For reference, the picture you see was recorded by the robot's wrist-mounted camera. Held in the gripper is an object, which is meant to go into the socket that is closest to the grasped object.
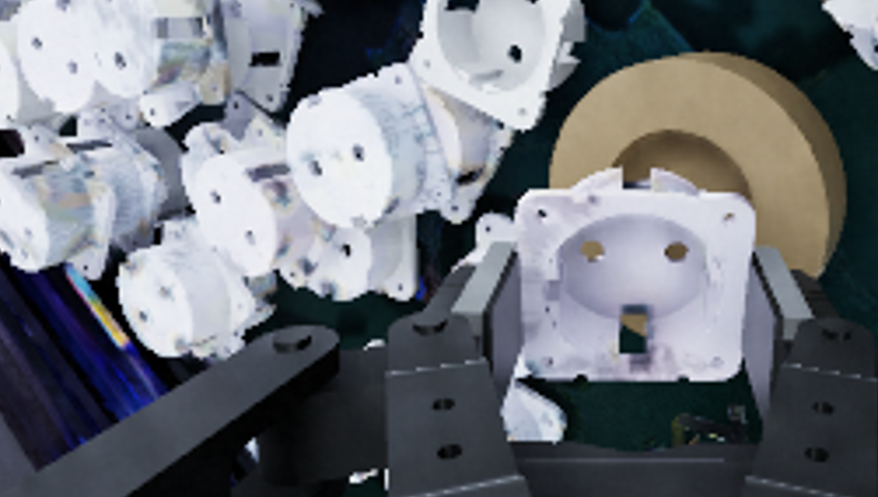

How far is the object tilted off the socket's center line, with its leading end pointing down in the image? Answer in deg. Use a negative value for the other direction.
-10.3
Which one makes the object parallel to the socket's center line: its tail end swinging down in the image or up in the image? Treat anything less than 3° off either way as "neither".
Up
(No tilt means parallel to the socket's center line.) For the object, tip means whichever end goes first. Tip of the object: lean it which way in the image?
Right
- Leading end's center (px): (634, 248)
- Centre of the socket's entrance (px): (676, 211)
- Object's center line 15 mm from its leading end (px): (634, 284)
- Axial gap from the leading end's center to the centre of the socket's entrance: 0.0237 m
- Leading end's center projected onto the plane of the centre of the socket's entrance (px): (674, 219)
